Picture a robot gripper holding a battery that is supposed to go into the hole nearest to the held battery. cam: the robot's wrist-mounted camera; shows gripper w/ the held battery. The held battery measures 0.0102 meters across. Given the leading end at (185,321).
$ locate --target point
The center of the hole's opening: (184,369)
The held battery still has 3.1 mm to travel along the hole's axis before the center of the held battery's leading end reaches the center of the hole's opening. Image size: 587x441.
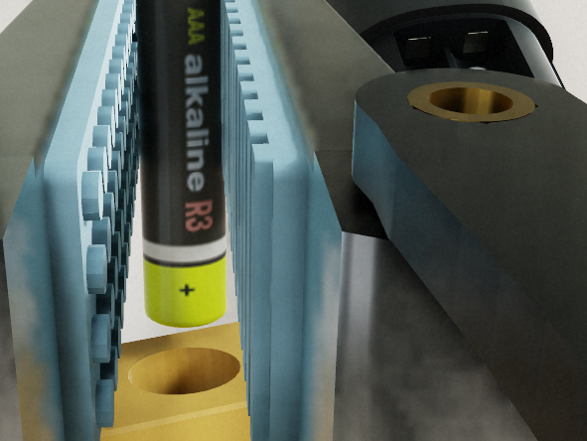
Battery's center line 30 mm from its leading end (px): (180,83)
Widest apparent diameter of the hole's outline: 113 px
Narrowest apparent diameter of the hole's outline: 46 px
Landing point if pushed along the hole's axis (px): (187,344)
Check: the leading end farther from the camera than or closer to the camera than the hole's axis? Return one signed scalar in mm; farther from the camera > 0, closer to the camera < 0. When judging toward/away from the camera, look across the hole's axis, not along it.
+7.6
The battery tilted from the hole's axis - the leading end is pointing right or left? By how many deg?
Left, 3.3°
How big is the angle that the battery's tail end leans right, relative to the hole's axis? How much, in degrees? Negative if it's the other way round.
+3.3
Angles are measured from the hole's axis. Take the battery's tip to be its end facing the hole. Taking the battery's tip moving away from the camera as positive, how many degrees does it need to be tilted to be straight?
-2.5°
